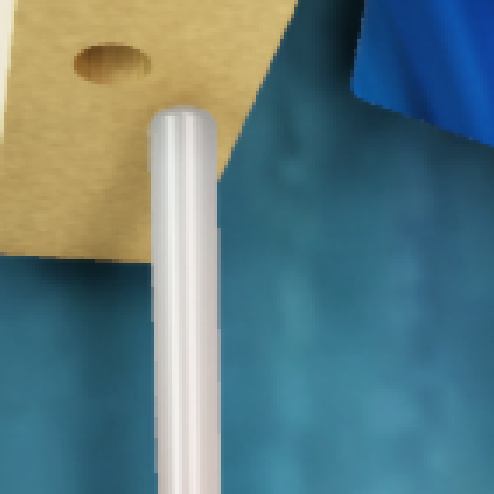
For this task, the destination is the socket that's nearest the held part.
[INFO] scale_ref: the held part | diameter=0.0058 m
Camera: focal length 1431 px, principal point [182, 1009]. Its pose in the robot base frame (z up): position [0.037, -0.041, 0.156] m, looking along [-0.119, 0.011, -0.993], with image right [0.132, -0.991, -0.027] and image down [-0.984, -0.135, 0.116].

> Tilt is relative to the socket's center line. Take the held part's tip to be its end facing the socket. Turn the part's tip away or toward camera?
away

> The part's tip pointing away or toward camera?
toward

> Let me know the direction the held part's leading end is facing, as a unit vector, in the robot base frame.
[0.98, 0.15, 0.14]

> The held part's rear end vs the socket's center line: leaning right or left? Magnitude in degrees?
1° right

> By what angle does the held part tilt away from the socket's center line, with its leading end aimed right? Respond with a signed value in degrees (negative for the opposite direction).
-1

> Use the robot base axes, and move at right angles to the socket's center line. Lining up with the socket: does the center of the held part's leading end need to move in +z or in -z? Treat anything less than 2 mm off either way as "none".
+z

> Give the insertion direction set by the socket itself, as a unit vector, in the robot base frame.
[0.99, 0.14, 0.00]

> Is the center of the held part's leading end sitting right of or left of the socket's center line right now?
right

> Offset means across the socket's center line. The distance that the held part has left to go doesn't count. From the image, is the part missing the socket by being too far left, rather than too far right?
No

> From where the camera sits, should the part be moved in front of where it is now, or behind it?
in front

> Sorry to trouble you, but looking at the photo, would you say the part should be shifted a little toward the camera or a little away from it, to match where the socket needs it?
toward

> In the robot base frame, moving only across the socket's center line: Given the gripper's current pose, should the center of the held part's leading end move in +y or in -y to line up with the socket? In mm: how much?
6 mm +y
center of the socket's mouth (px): [112, 65]
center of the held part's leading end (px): [182, 114]
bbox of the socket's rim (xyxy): [72, 43, 152, 86]
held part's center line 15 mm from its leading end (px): [185, 303]
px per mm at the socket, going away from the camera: 6.4
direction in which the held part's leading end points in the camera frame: [-0.02, -0.97, -0.25]
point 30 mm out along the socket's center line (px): [117, 436]
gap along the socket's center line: 2 mm
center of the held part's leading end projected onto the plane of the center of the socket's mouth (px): [182, 89]
